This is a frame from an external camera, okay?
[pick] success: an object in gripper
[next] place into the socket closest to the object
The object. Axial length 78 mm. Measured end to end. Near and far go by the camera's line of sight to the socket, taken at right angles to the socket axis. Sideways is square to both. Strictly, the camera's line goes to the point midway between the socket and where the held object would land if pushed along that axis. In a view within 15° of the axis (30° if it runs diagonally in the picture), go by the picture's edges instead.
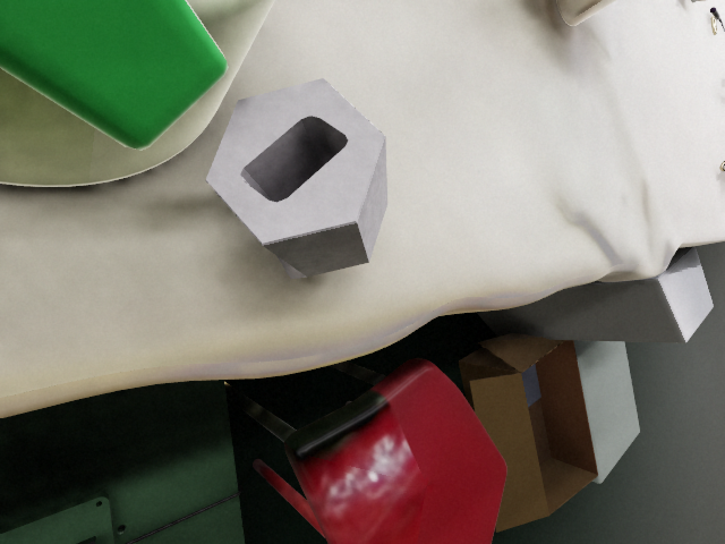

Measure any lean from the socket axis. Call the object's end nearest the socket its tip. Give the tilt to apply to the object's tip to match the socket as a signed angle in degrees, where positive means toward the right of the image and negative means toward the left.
-4°
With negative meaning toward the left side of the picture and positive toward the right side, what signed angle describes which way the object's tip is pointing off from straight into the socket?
+4°
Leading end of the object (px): (170,99)
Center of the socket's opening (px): (293,157)
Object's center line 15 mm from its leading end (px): (86,23)
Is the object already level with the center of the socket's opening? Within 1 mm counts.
No
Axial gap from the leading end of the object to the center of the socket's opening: 28.0 mm
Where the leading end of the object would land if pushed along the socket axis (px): (241,176)
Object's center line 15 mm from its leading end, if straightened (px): (94,19)
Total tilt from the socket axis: 4°
